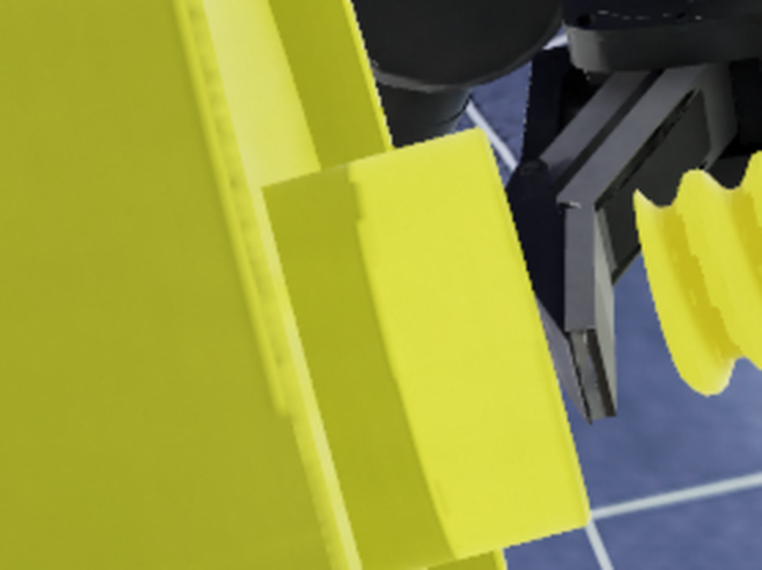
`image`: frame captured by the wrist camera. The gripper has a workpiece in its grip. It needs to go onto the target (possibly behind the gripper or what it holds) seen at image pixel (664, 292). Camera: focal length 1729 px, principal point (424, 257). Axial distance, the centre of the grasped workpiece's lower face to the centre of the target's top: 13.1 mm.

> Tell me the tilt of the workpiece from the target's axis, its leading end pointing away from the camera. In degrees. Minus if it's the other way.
12

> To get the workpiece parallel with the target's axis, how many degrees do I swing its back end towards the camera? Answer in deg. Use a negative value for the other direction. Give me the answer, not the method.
-12

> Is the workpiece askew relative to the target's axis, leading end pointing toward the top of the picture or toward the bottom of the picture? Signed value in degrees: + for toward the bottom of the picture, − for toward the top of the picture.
-1

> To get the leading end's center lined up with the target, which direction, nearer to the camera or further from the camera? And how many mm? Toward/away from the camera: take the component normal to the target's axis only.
Can't tell exactly from this view: somewhere between 5 mm nearer and 6 mm further. A closer look or another angle would help.

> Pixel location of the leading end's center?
(537, 323)

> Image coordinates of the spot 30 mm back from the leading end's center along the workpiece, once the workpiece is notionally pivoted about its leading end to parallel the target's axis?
(264, 393)

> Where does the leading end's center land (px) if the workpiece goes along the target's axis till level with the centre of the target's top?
(663, 291)

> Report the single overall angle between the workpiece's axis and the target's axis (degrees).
12 deg
